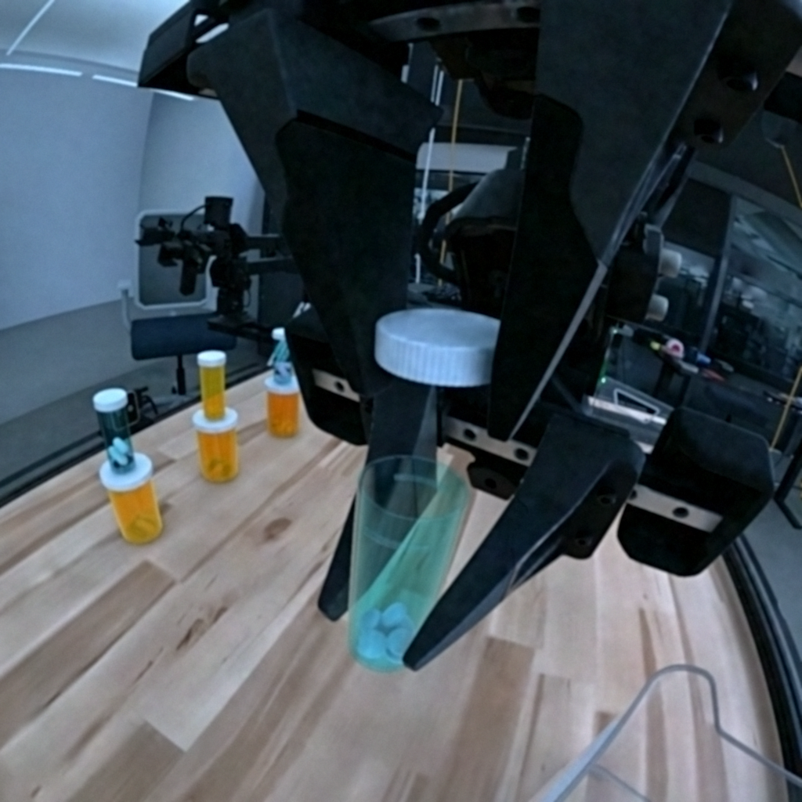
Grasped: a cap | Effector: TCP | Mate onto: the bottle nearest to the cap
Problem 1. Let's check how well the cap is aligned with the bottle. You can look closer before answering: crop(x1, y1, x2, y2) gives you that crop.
crop(300, 280, 580, 560)
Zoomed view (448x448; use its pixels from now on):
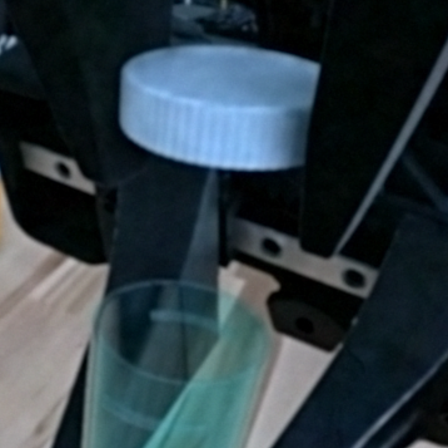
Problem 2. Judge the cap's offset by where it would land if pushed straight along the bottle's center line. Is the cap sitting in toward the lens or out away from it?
out
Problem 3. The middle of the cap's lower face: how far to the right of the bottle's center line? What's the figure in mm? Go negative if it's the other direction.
1
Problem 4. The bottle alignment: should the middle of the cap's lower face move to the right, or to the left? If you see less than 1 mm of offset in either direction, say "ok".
left
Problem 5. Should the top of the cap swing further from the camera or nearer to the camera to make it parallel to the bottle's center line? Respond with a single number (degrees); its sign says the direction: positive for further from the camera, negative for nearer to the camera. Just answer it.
4
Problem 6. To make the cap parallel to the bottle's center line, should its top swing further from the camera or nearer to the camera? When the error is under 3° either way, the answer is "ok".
further
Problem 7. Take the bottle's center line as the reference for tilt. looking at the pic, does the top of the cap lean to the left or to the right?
left
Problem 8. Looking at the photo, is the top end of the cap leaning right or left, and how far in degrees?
Left, 5°
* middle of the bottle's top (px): (182, 325)
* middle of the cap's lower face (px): (231, 124)
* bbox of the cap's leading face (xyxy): [120, 91, 340, 171]
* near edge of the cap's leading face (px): (224, 169)
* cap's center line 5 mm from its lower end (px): (234, 84)
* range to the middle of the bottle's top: 8.0 cm
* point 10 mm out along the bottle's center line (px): (195, 256)
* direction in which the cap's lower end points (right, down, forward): [-0.04, 0.89, 0.45]
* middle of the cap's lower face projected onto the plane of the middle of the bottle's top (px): (197, 300)
